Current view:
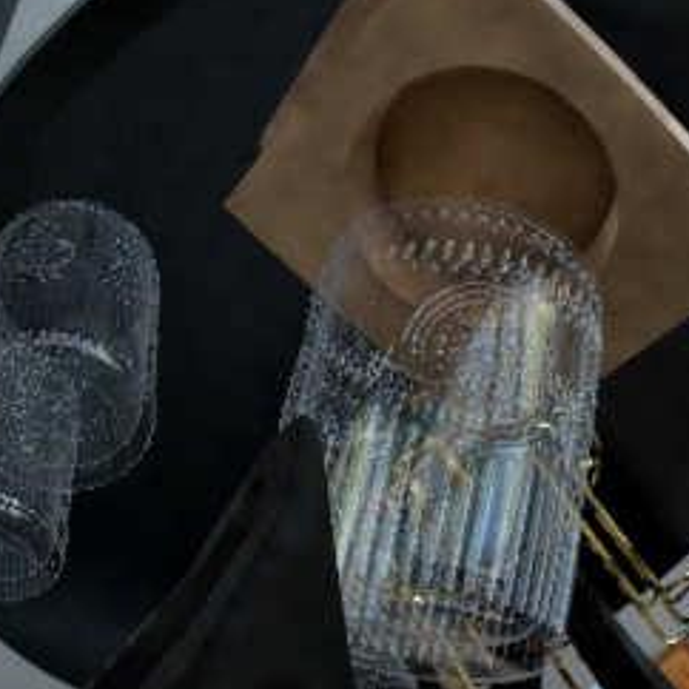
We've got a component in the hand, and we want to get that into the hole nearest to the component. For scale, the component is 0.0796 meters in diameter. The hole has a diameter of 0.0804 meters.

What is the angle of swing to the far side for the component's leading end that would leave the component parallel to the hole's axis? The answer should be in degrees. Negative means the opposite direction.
15
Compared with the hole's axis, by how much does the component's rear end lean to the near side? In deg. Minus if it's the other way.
-15
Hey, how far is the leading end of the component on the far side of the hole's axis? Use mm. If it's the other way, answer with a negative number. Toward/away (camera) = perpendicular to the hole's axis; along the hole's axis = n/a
23.0
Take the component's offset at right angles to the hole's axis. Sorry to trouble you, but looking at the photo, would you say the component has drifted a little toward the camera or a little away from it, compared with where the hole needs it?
away
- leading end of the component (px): (460, 304)
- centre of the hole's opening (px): (477, 206)
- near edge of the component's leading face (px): (514, 205)
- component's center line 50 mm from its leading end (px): (430, 459)
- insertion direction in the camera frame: [0.29, -0.44, 0.85]
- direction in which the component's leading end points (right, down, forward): [0.21, -0.69, 0.70]
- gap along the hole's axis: 14.5 mm
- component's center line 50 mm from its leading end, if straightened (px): (413, 416)
